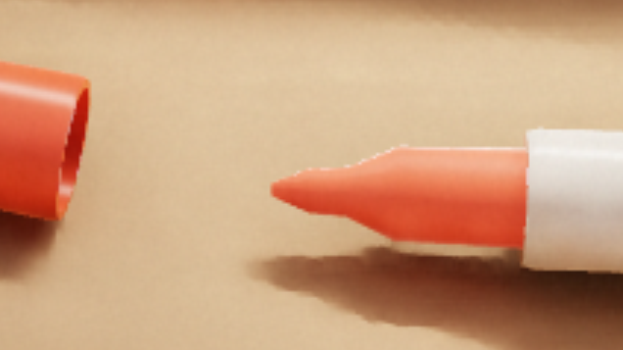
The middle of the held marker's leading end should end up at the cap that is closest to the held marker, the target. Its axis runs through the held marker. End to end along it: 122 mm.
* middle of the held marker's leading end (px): (271, 189)
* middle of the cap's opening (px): (73, 149)
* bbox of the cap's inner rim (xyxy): [58, 87, 88, 210]
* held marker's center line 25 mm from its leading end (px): (584, 200)
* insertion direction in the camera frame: [-0.98, -0.20, 0.01]
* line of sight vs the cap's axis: 82°
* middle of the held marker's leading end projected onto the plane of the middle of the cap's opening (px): (74, 150)

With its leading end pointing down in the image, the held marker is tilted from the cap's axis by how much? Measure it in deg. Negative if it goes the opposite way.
+9

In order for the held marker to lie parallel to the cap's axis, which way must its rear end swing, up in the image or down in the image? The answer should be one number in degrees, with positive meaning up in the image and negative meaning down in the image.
-9

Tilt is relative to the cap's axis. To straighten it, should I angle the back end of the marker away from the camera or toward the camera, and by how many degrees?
Toward the camera, 4 degrees

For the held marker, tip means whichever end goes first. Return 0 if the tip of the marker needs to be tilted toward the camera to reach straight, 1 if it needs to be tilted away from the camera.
1
